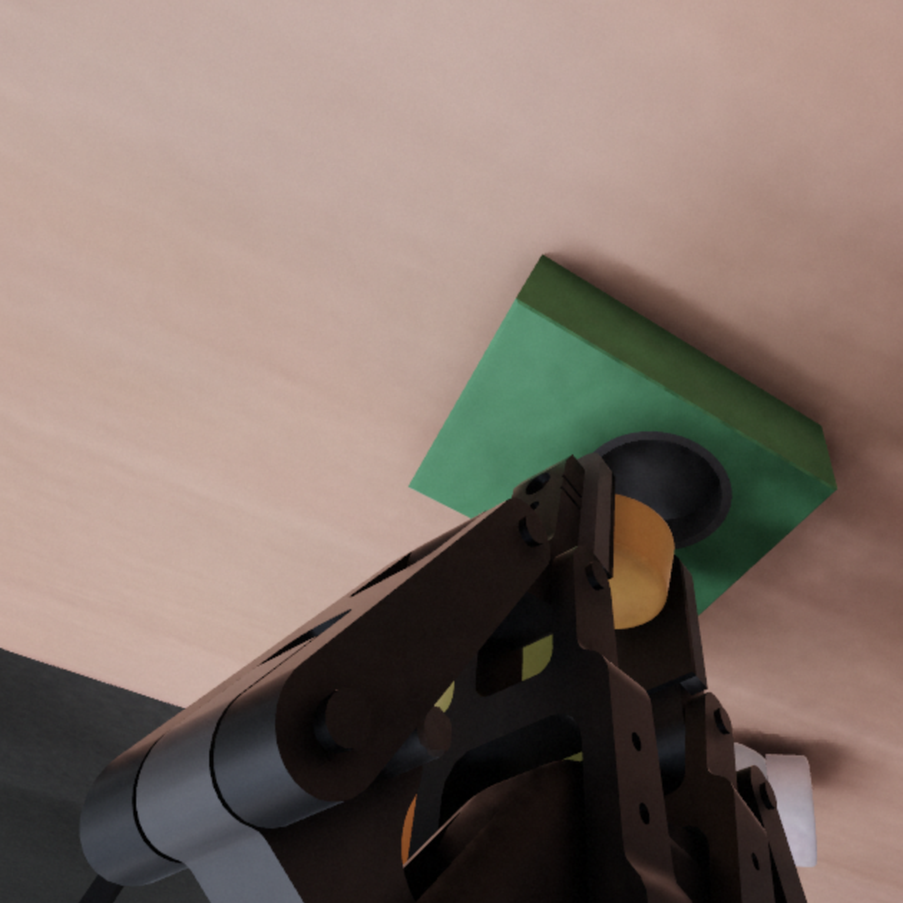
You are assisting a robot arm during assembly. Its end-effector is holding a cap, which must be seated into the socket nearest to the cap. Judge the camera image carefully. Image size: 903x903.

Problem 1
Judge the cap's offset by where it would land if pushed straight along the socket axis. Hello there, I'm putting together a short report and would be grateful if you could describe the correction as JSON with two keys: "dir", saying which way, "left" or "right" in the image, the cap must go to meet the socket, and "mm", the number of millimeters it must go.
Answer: {"dir": "right", "mm": 9.0}
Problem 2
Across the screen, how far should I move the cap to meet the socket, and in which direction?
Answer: 9.0 mm to the right
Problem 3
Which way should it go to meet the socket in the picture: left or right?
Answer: Right
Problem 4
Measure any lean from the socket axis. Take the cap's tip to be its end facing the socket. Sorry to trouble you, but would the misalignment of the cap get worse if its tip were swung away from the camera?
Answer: No
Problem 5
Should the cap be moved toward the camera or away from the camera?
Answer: toward the camera
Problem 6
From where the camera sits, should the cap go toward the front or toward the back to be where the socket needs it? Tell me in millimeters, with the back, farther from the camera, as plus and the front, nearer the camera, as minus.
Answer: -1.4 mm
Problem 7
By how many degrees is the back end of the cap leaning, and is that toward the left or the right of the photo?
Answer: 3°, toward the left.
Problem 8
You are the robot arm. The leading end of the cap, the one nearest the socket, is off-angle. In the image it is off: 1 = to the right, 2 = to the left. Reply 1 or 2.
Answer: 1
